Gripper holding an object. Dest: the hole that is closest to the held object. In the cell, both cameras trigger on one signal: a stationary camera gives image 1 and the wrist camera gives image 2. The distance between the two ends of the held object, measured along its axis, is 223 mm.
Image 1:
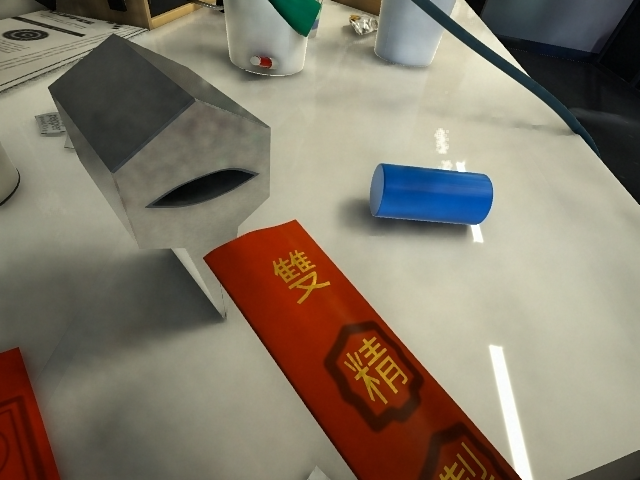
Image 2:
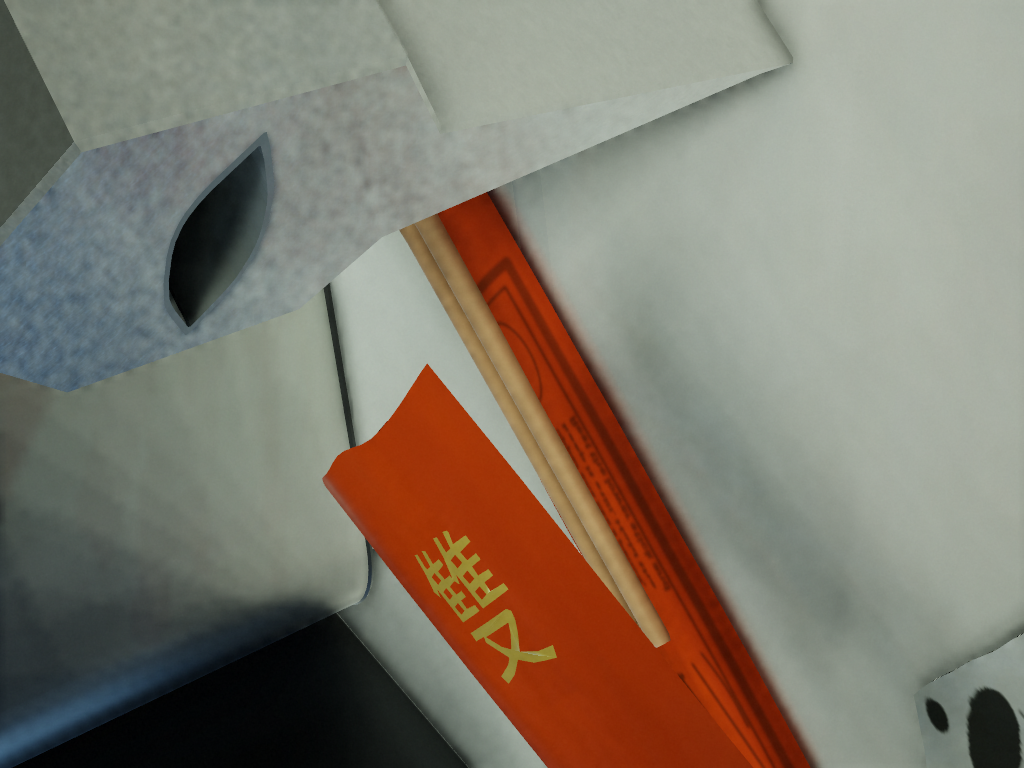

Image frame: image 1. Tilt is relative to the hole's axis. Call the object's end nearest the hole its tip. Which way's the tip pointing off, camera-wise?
Toward the camera.
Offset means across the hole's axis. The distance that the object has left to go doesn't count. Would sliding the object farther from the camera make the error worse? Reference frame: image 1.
Yes
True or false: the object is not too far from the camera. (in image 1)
False
